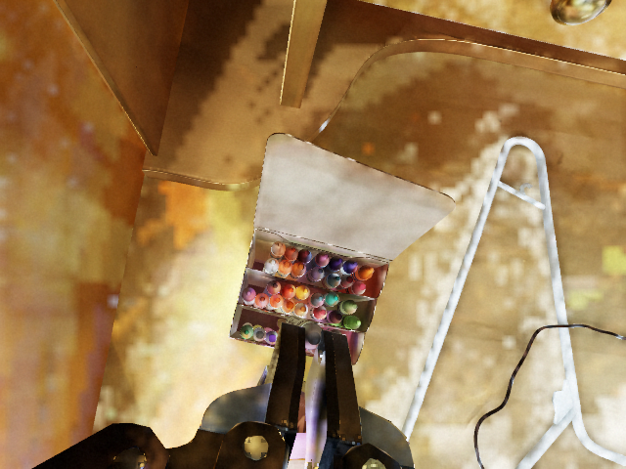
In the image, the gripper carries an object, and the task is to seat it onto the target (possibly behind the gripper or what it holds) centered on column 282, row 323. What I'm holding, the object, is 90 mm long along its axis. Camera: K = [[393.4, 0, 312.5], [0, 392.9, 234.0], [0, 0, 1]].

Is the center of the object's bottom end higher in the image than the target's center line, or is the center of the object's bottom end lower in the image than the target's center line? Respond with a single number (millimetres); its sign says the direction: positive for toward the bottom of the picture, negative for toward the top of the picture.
-2
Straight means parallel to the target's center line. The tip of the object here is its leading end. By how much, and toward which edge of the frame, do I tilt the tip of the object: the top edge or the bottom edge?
2° toward the bottom edge
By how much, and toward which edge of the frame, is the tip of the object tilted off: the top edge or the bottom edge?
2° toward the top edge
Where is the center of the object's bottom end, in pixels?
(293, 323)
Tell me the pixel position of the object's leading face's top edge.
(293, 315)
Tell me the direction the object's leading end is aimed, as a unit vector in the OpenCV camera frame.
[-0.11, 0.17, 0.98]
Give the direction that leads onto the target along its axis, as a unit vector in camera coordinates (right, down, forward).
[-0.15, 0.20, 0.97]
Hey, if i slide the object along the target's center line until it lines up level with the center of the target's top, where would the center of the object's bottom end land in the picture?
(278, 320)
